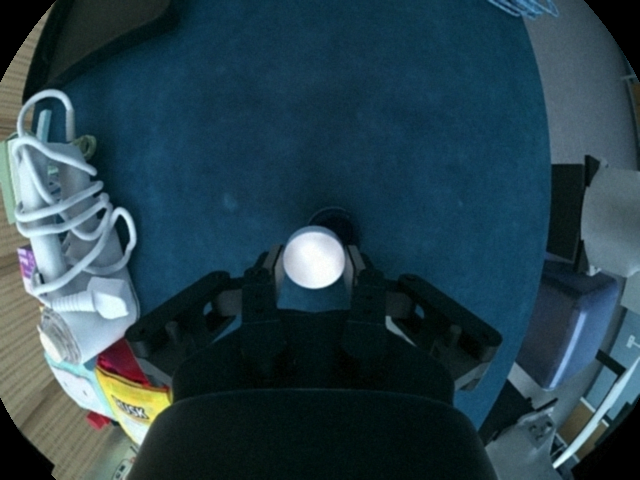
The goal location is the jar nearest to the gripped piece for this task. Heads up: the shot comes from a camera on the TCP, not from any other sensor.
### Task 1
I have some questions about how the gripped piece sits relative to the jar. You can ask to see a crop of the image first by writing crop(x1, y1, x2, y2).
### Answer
crop(240, 160, 390, 310)
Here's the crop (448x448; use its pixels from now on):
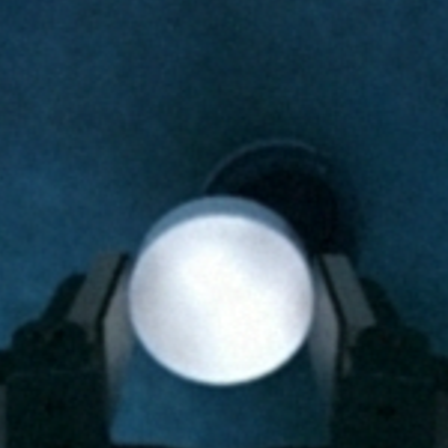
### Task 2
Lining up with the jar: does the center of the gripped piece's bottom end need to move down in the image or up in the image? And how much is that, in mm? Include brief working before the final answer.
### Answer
Leading end at (222, 281), jar at (285, 239)
Gap along the axis ≈ 3.6 mm
Pushed straight on, it lands at (222, 277)
Its miss has a component of 37.4 px down in the image
Scale that way ≈ 4.25 px/mm
Offset = 37.4 / 4.25 = 8.8 mm
=> 8.8 mm up
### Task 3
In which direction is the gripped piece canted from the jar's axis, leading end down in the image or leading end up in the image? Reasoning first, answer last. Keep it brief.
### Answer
Leading end at (222, 281)
10 mm back along its center line: (221, 299)
If it were straight, that would be at (222, 294)
The difference has a component of 5.6 px down in the image
At about 4.51 px/mm, that's 5.6 / 4.51 = 1.2 mm
Its tail end leans asin(1.2 / 10) = 7° that way, so its leading end points up in the image
=> up
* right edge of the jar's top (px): (363, 239)
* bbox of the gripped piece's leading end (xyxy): [133, 196, 310, 359]
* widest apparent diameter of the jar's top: 158 px
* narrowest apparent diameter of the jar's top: 151 px
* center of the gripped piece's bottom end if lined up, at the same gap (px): (287, 243)
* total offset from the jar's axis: 17.0 mm
